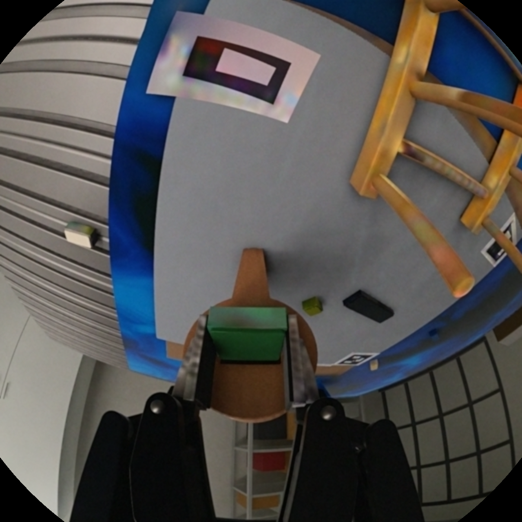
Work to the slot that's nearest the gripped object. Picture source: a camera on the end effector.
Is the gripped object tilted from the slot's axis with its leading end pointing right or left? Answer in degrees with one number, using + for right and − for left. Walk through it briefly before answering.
Leading end at [249, 351]
30 mm back along its center line: [247, 321]
If it were straight, that would be at [243, 324]
The difference has a component of 4.4 px right
At about 2.49 px/mm, that's 4.4 / 2.49 = 1.8 mm
Its rear end leans asin(1.8 / 30) = 3° that way, so its leading end points left
Answer: -3
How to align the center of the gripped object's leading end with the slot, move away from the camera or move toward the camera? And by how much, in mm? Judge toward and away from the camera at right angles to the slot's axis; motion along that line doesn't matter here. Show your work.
Leading end at [249, 351], slot at [248, 350]
Gap along the axis ≈ 4.3 mm
Pushed straight in, it lands at [249, 354]
Its miss has a component of 3.3 px toward the camera
Scale that way ≈ 1.71 px/mm
Offset = 3.3 / 1.71 = 1.9 mm
Answer: Away, 1.9 mm
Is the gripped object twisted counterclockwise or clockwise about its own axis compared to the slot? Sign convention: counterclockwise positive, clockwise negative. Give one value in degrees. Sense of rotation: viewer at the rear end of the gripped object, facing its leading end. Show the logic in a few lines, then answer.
Across its leading end, its midline runs from [218, 350] to [280, 351]
Matched to the slot, that would run from [218, 349] to [280, 351]
So it's rolled about 1° counterclockwise
Answer: 1
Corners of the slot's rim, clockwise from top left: [217, 337], [281, 337], [282, 364], [214, 363]
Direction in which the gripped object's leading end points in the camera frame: [-0.02, 0.73, 0.68]
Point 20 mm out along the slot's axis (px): [245, 335]
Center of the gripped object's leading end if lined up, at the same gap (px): [248, 348]
